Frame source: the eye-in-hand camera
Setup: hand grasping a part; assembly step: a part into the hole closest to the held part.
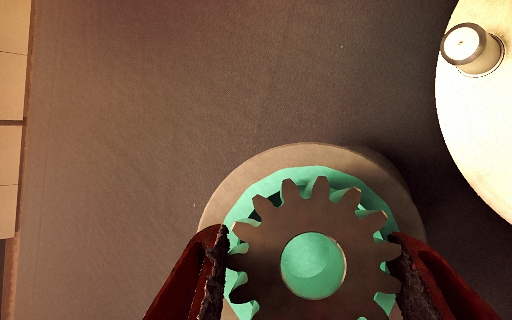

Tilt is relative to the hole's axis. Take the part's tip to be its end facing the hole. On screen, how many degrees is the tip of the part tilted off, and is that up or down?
6°, down
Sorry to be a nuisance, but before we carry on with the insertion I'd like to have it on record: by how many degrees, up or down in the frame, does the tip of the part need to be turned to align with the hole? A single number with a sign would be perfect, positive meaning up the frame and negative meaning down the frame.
+6°
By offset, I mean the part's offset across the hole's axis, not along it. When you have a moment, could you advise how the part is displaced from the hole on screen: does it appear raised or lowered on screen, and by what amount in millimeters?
Raised, 4 mm
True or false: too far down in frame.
False
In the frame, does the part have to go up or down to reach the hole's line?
It has to go down in the frame.
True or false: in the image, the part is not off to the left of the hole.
False
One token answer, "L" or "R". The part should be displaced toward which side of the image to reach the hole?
R
